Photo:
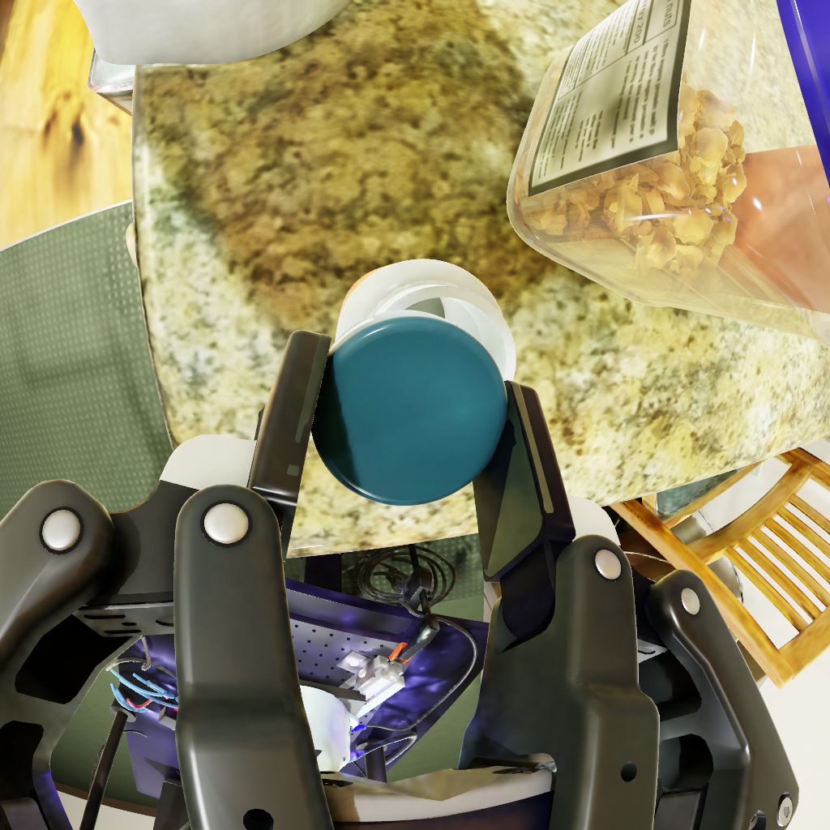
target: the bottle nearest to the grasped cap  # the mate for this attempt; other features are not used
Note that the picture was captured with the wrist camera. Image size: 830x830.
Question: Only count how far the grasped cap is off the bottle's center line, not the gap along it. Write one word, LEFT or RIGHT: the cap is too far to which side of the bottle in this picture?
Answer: LEFT
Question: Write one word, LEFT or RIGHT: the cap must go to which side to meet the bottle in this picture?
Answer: RIGHT
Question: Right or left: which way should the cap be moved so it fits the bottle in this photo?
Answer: right
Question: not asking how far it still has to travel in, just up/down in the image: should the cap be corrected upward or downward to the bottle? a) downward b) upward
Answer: b
